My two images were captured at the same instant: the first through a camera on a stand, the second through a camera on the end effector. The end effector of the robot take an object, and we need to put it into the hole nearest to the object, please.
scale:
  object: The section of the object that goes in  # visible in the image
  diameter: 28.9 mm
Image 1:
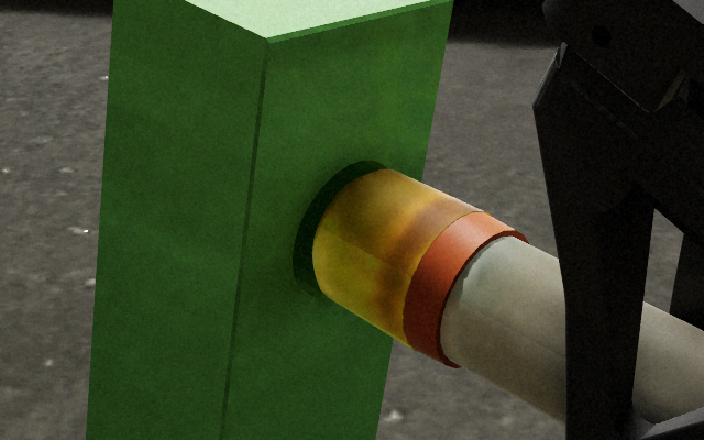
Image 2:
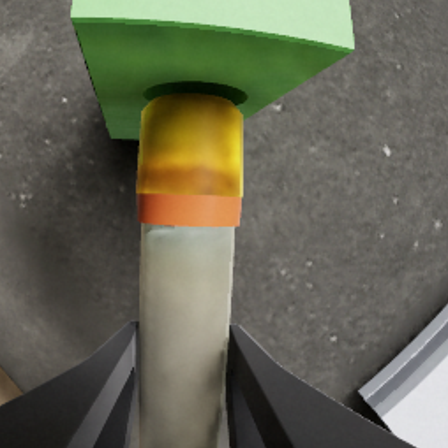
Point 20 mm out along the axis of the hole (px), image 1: [421, 271]
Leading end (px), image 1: [354, 229]
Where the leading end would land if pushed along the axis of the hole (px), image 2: [192, 95]
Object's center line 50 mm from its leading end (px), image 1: [560, 340]
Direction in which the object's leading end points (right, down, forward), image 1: [-0.73, -0.39, 0.56]

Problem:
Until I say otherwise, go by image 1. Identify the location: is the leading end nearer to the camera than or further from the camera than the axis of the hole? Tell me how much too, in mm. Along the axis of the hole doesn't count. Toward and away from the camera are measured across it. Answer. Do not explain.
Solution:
Nearer, 1.9 mm

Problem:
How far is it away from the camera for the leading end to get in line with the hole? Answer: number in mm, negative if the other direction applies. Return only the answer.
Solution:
1.9
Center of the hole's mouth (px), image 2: [195, 97]
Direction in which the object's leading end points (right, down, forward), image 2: [0.04, -1.00, 0.01]
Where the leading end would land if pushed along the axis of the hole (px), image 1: [343, 223]

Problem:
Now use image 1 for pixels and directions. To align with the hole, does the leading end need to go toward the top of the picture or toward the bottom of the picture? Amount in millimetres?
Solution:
Down, 0.9 mm
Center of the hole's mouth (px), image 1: [345, 230]
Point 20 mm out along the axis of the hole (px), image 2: [193, 166]
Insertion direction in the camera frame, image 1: [-0.73, -0.40, 0.55]
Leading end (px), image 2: [192, 105]
